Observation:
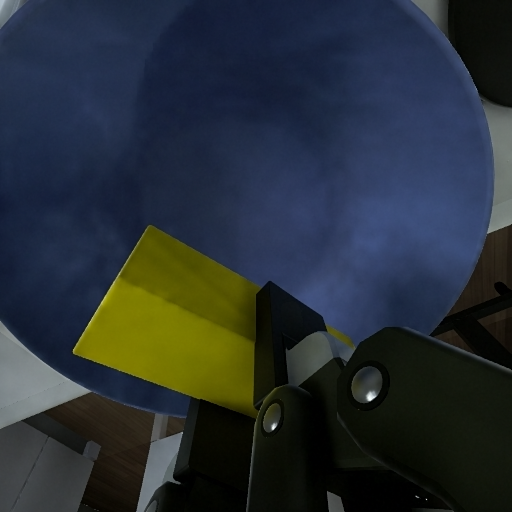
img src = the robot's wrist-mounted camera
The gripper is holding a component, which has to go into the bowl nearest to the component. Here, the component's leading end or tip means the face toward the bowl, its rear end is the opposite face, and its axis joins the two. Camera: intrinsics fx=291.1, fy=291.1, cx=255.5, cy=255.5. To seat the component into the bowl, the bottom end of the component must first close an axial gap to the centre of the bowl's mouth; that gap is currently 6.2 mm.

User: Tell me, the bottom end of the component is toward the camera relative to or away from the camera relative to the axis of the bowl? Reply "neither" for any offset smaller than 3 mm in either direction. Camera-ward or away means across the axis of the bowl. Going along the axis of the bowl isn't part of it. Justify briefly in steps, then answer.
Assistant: Leading end at (242, 314), bowl at (241, 283)
Gap along the axis ≈ 6.2 mm
Pushed straight in, it lands at (241, 302)
Its miss has a component of 19.0 px away from the camera
Scale that way ≈ 2.22 px/mm
Offset = 19.0 / 2.22 = 8.6 mm
Answer: Away
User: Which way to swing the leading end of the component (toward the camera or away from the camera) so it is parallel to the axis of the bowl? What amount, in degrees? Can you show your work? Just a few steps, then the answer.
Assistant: If it were straight, the component would be seen about 43° from end-on
It's seen about 41° from end-on
Its rear end leans 43 - 41 = 2° toward the camera, so its leading end points away from the camera
Answer: Toward, 2°
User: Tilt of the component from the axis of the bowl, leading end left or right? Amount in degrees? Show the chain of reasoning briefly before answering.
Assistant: Leading end at (242, 314)
20 mm back along its center line: (245, 361)
If it were straight, that would be at (245, 363)
The difference has a component of 0.1 px right
At about 3.53 px/mm, that's 0.1 / 3.53 = 0.0 mm
Its rear end leans asin(0.0 / 20) = 0° that way
Answer: 0°
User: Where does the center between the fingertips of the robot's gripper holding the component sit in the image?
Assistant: (260, 337)
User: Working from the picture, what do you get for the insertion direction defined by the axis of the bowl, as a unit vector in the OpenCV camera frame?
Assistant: [-0.08, -0.52, 0.85]
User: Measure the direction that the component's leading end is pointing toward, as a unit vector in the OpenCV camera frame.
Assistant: [-0.08, -0.50, 0.86]
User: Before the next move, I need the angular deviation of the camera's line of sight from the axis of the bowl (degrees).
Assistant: 37°
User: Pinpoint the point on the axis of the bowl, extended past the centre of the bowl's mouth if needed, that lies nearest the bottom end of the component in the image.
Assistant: (241, 294)
